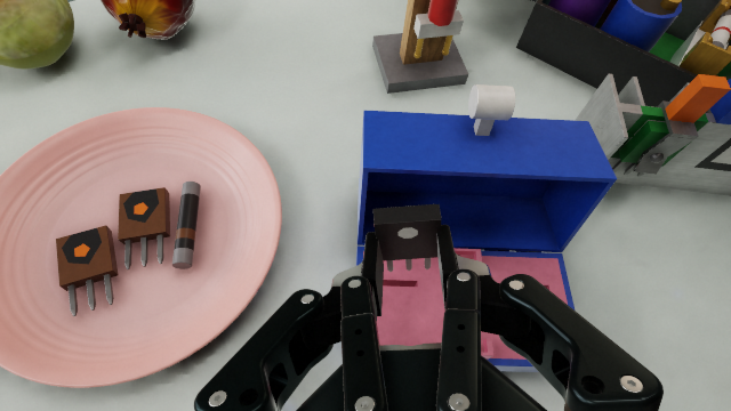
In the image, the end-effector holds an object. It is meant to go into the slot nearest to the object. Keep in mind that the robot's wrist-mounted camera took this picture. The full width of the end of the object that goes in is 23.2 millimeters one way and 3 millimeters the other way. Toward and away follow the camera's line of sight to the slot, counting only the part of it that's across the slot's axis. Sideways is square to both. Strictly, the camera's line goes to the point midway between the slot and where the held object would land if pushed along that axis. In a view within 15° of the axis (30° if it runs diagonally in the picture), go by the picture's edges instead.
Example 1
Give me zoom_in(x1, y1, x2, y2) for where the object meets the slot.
zoom_in(360, 210, 490, 340)
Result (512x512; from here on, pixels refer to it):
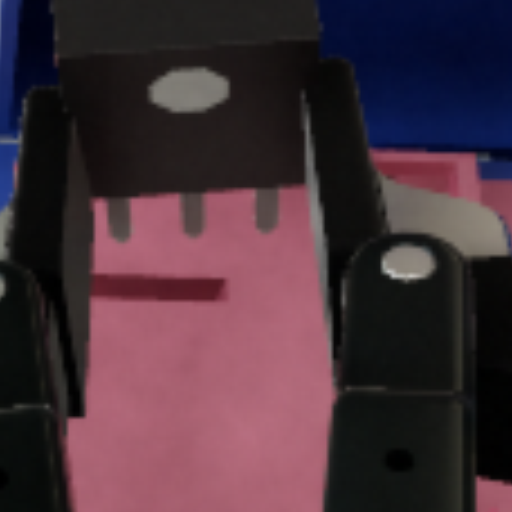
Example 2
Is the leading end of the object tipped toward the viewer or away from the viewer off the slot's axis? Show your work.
If it were straight, the object would be seen about 23° from end-on
It's seen about 27° from end-on
Its tail end leans 27 - 23 = 4° away from the viewer, so its leading end points toward the viewer
Answer: toward
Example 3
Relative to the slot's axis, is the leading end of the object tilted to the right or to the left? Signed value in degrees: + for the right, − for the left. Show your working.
Leading end at (193, 235)
50 mm back along its center line: (185, 34)
If it were straight, that would be at (256, 78)
The difference has a component of 82.4 px to the left
At about 8.77 px/mm, that's 82.4 / 8.77 = 9.4 mm
Its tail end leans asin(9.4 / 50) = 11° that way, so its leading end points to the right
Answer: 11
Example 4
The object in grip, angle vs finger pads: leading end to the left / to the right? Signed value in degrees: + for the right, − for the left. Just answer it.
-3
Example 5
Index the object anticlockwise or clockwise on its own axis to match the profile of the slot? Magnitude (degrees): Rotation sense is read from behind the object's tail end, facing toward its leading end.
clockwise, 2 deg
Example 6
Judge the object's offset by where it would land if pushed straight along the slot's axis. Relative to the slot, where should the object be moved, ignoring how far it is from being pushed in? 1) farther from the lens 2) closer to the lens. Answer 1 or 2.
1
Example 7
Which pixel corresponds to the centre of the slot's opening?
(149, 287)
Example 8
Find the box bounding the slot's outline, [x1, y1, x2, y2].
[71, 272, 227, 303]
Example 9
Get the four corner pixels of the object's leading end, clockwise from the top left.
(115, 234), (271, 224), (272, 236), (116, 246)
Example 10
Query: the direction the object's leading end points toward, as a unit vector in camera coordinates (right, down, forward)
[0.10, 0.59, 0.80]
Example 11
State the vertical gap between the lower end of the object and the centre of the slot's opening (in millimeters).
34.5 mm
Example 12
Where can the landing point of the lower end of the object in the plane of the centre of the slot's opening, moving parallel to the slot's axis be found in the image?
(162, 314)
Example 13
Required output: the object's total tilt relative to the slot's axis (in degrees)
11 deg
